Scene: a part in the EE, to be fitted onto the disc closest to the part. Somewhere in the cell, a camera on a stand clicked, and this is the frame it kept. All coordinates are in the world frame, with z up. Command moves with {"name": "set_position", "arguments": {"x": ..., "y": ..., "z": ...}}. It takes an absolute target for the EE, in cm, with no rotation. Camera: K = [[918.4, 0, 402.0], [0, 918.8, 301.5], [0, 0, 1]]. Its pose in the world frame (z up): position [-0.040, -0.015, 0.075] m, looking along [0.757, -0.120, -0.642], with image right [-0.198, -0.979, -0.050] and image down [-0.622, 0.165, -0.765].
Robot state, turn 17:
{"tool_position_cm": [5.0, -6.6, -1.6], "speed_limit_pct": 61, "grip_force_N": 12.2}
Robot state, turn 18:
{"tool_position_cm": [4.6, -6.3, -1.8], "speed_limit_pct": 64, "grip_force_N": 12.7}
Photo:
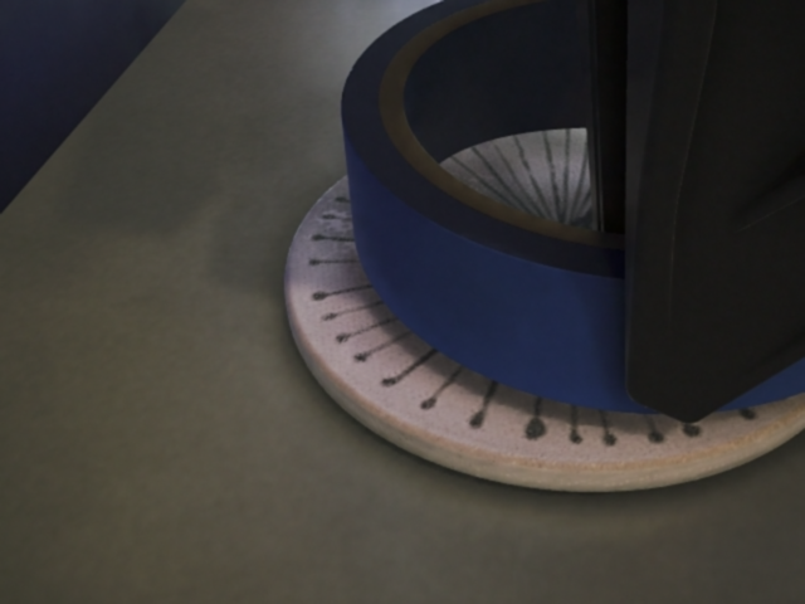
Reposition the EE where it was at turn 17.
{"name": "set_position", "arguments": {"x": 5.0, "y": -6.6, "z": -1.6}}
